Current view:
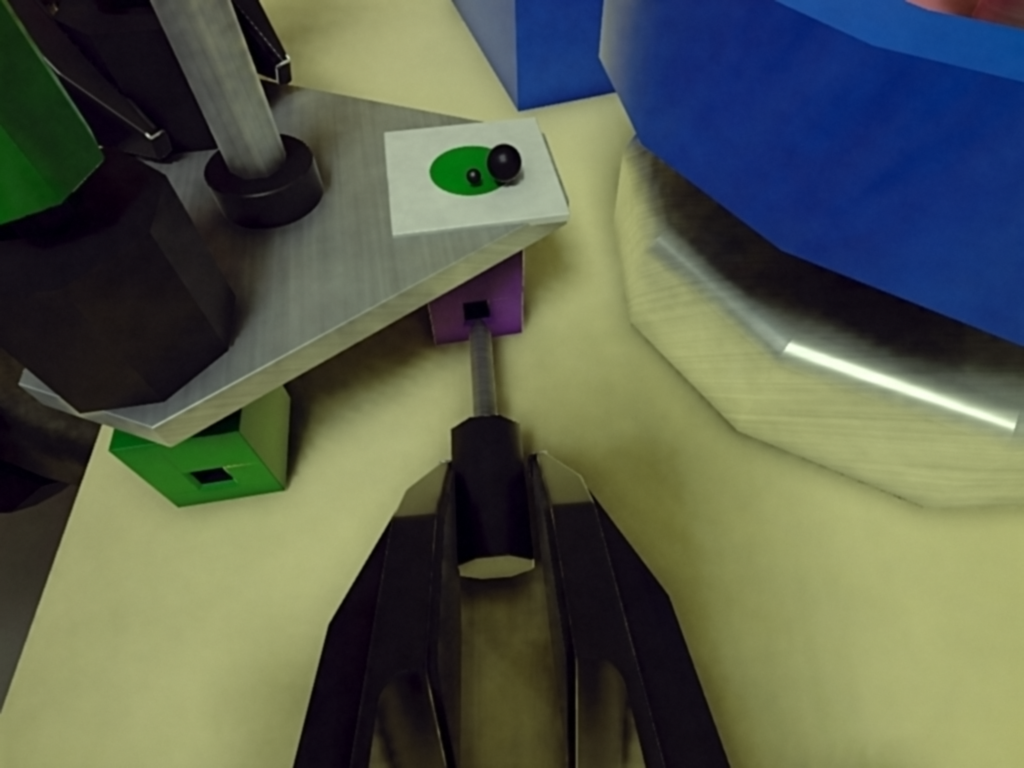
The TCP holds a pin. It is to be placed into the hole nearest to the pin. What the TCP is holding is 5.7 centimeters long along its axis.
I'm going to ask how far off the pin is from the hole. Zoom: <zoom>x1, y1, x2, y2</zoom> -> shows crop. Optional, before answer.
<zoom>400, 250, 560, 410</zoom>
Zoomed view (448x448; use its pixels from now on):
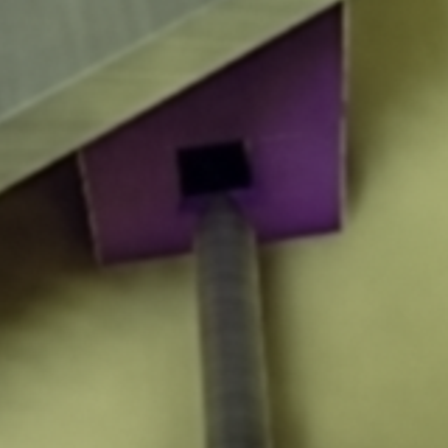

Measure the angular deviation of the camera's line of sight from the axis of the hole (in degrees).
48°

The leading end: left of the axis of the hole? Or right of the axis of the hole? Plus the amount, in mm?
Right, 0.1 mm

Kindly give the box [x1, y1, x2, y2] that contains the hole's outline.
[175, 142, 254, 203]

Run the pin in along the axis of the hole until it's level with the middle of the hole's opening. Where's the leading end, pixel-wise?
(216, 172)

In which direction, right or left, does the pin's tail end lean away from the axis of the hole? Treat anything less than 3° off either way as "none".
Left

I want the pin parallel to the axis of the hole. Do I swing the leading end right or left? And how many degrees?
Left, 5°

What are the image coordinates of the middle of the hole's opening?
(215, 174)

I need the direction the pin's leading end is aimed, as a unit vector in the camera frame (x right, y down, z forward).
[-0.08, -0.84, 0.54]

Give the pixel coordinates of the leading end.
(221, 197)

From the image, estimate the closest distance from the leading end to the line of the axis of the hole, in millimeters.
0.2 mm
